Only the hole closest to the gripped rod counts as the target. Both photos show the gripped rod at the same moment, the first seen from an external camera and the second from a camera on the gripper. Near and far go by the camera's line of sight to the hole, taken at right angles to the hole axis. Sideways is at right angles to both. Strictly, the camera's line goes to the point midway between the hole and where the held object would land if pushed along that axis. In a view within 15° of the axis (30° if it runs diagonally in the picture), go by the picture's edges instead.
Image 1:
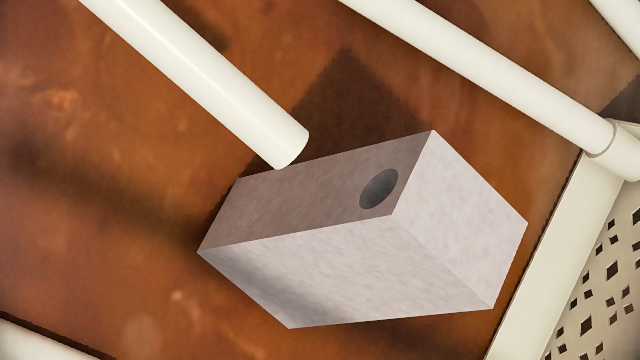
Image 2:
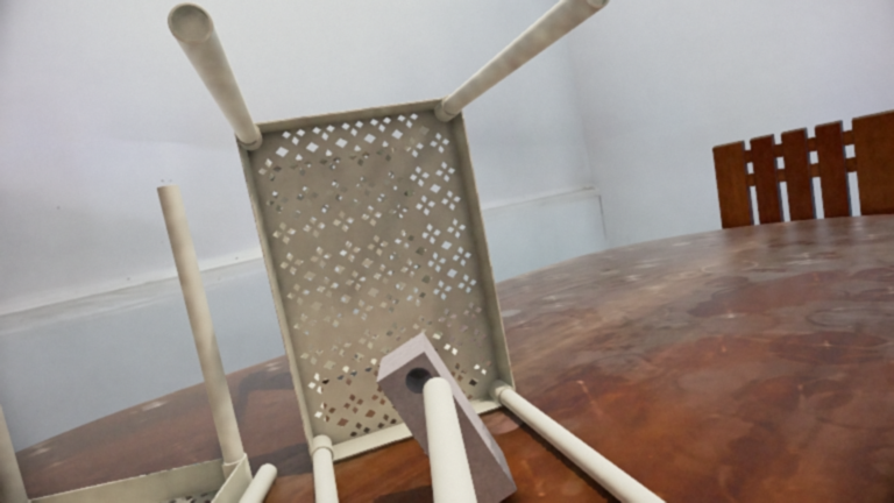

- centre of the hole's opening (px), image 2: (418, 380)
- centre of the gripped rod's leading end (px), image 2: (437, 390)
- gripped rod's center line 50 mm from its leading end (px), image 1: (172, 46)
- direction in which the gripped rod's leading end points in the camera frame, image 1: [0.71, 0.61, 0.35]
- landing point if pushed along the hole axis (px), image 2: (434, 371)
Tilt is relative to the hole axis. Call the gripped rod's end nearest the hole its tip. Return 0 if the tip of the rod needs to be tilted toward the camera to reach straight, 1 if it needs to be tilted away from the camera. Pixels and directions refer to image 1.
1
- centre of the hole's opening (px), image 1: (378, 188)
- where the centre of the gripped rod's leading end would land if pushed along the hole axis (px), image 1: (364, 216)
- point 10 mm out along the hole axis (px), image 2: (419, 386)
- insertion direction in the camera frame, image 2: [-0.07, -0.07, 1.00]
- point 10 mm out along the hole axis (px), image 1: (358, 170)
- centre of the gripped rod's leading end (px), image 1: (291, 150)
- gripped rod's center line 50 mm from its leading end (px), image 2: (444, 437)
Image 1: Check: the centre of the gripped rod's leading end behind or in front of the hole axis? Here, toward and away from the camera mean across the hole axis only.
in front
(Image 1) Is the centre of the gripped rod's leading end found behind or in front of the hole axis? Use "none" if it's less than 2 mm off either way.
in front
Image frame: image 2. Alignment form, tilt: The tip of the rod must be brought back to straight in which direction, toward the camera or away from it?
The tip must be brought back 5.0° away from the camera.
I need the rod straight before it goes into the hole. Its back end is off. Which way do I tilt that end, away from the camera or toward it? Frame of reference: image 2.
Toward the camera.
